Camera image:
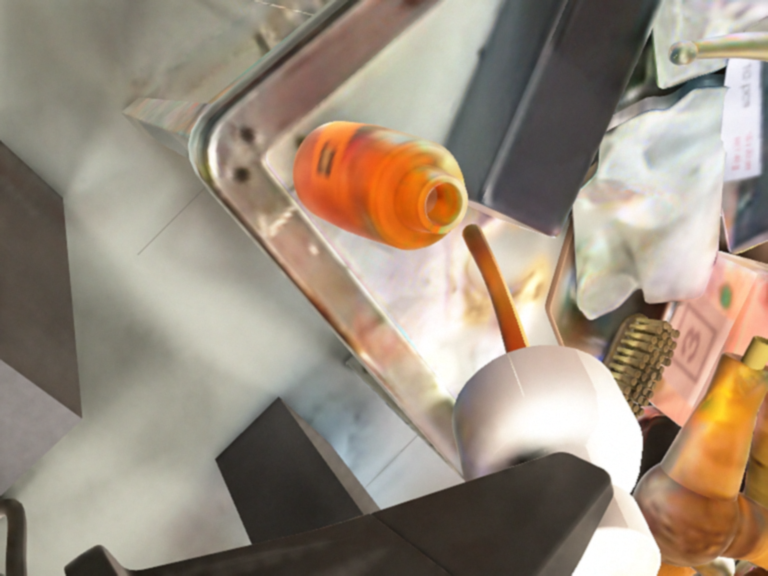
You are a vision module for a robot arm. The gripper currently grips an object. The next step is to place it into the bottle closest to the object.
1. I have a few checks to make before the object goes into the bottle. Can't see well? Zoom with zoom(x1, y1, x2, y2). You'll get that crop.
zoom(400, 160, 540, 300)
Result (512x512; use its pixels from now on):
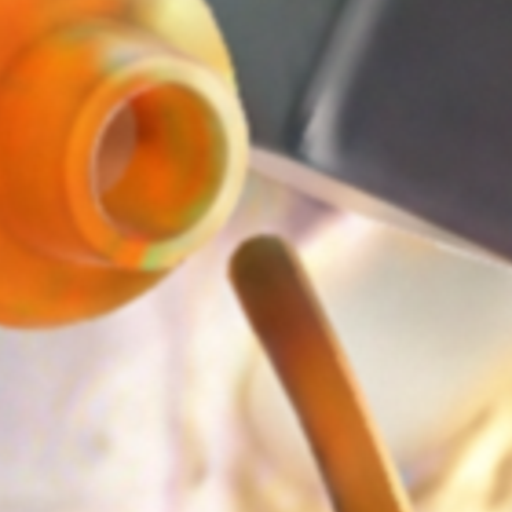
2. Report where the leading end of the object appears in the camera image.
(262, 264)
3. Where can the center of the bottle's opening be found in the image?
(160, 163)
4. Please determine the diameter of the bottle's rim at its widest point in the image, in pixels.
158
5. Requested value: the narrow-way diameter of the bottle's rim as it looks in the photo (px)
128
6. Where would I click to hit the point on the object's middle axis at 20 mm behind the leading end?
(302, 366)
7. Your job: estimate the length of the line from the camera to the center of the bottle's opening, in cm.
23.0 cm
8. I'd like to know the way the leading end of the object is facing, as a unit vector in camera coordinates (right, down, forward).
[-0.05, -0.50, 0.86]
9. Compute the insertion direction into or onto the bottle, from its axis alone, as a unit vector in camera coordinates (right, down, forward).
[-0.43, -0.27, 0.86]
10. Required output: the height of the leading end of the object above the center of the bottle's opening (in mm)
11.7
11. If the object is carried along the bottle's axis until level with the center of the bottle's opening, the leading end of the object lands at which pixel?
(196, 241)
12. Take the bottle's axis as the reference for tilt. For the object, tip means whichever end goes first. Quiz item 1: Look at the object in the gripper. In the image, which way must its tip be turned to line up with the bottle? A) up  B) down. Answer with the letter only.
B
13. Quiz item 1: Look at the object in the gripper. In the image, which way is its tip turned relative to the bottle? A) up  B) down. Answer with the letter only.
A
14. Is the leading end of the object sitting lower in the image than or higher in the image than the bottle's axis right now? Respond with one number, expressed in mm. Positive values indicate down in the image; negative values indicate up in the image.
+5.9
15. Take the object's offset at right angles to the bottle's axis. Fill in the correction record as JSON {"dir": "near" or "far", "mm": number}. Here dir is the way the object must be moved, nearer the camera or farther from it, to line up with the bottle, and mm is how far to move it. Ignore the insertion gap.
{"dir": "near", "mm": 6.7}
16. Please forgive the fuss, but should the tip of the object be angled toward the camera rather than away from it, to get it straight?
Yes
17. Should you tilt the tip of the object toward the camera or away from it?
toward
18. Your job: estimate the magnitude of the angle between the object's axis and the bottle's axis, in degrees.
26
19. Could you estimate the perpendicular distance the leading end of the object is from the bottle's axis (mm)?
8.9
